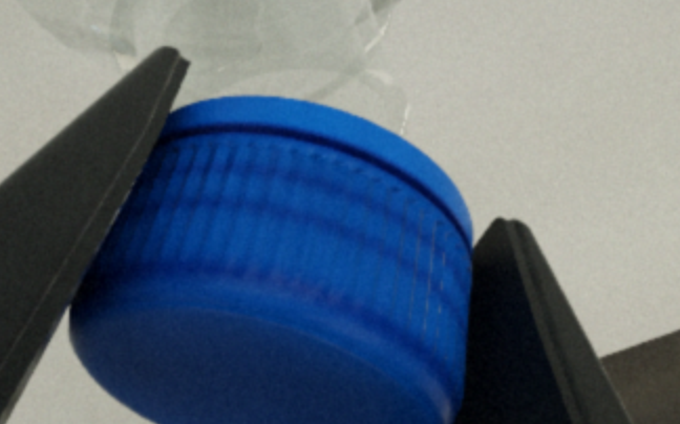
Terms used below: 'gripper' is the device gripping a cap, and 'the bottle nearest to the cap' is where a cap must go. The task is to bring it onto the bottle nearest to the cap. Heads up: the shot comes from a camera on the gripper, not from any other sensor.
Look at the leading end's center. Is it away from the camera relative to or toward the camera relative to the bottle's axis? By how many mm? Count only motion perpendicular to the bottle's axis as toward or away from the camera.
0.4 mm toward
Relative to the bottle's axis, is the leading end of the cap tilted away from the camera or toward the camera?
away
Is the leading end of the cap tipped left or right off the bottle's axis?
right
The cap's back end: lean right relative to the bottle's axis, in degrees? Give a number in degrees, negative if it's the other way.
-23
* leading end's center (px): (295, 211)
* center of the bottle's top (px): (281, 146)
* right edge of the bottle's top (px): (410, 115)
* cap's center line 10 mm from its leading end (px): (270, 315)
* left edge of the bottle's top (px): (148, 177)
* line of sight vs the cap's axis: 58°
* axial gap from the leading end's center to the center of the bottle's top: 7.7 mm
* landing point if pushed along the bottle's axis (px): (280, 143)
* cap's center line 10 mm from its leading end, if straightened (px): (319, 316)
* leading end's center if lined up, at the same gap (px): (296, 213)
